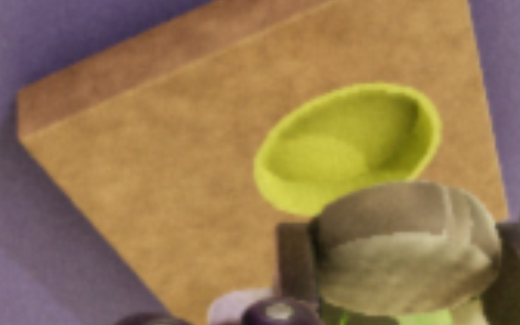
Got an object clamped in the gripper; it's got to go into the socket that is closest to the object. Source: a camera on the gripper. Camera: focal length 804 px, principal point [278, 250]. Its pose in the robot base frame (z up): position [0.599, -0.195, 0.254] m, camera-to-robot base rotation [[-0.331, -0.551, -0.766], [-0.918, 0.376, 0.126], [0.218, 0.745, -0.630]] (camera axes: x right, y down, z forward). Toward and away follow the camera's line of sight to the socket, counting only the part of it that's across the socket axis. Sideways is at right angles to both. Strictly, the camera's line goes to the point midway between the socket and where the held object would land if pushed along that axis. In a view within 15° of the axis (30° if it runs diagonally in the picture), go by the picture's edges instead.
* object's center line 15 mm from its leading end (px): [401, 282]
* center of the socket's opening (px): [348, 154]
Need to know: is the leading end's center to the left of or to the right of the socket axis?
right
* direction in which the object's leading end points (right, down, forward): [-0.01, -0.84, 0.54]
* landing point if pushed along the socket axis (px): [359, 140]
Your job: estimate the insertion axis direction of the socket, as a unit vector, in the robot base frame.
[0.00, 0.00, -1.00]
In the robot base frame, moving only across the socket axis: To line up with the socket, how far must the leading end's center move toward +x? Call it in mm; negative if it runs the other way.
-3
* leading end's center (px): [394, 221]
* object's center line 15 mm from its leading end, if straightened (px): [417, 275]
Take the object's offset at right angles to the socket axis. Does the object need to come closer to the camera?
No.
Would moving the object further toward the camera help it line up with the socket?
No
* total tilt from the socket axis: 14°
